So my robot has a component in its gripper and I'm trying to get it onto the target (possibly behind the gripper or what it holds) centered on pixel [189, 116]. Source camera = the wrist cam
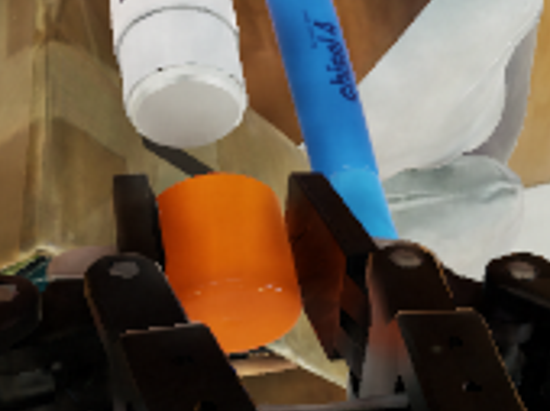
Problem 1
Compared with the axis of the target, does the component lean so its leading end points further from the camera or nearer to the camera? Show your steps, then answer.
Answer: If it were straight, the component would be seen about 57° from end-on
It's seen about 54° from end-on
Its rear end leans 57 - 54 = 3° nearer to the camera, so its leading end points further from the camera
So: Further
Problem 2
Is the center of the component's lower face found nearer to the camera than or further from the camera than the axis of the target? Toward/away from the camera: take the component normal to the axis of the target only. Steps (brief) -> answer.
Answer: Leading end at (213, 215), target at (189, 116)
Gap along the axis ≈ 14.5 mm
Pushed straight on, it lands at (205, 158)
Its miss has a component of 43.8 px further from the camera
Scale that way ≈ 2.99 px/mm
Offset = 43.8 / 2.99 = 14.6 mm
So: Further
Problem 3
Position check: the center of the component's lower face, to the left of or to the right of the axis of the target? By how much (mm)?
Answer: Right, 2.2 mm
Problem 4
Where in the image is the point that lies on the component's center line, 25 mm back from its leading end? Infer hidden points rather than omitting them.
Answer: (228, 322)
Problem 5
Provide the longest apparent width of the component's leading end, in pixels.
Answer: 135 px
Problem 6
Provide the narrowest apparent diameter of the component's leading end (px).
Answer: 80 px
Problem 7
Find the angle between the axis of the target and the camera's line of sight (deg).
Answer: 50°
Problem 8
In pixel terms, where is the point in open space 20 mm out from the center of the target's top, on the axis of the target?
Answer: (199, 199)
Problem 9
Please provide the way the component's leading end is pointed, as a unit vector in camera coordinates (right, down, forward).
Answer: [-0.01, -0.75, 0.66]
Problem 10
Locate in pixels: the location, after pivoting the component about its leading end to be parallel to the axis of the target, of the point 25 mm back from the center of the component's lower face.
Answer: (227, 326)
